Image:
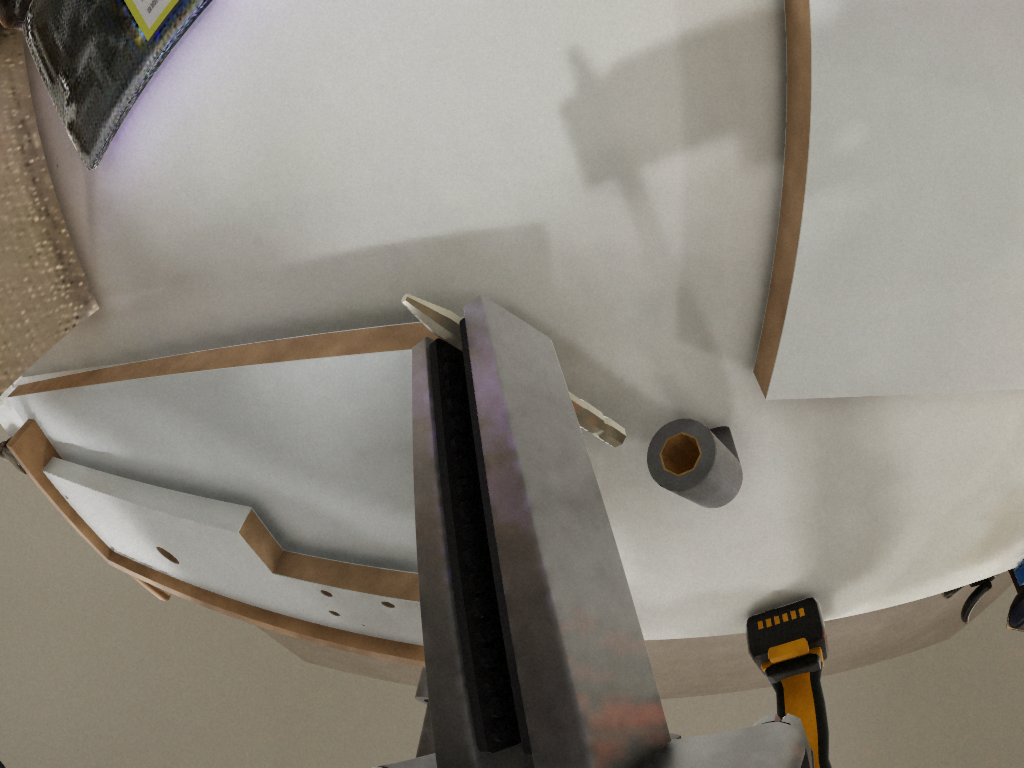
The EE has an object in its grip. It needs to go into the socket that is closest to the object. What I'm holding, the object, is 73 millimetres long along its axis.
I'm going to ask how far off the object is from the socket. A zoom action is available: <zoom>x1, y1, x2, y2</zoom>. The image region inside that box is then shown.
<zoom>530, 360, 710, 540</zoom>
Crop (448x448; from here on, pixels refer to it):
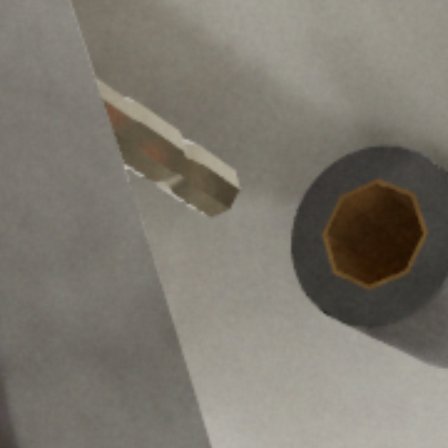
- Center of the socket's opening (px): (374, 233)
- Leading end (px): (215, 190)
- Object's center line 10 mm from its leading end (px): (168, 159)
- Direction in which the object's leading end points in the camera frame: [0.67, 0.41, 0.62]
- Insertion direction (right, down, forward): [0.63, 0.36, 0.69]
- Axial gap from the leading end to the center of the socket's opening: 14.3 mm
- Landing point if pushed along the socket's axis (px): (267, 222)
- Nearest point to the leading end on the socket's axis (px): (330, 202)
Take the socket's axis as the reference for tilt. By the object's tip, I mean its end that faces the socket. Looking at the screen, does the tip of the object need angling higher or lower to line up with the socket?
Higher
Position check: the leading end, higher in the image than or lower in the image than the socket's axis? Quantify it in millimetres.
4.8 mm higher
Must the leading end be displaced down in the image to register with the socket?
Yes
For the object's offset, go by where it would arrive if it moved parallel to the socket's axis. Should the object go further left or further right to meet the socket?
right
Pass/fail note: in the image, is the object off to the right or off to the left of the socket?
Off to the left
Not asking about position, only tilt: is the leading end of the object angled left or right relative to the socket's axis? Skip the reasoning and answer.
Right
